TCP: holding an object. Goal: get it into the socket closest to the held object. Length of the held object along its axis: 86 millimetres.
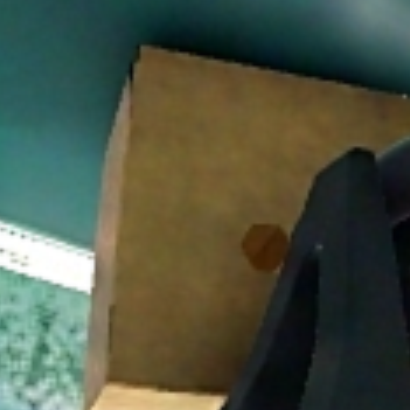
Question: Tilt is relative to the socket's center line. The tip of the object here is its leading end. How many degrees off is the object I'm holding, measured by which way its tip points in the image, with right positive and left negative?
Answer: -2°

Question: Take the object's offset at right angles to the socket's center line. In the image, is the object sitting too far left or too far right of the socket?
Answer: Right

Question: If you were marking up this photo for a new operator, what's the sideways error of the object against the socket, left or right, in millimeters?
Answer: Right, 6.0 mm

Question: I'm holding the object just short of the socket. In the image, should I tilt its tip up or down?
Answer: Down
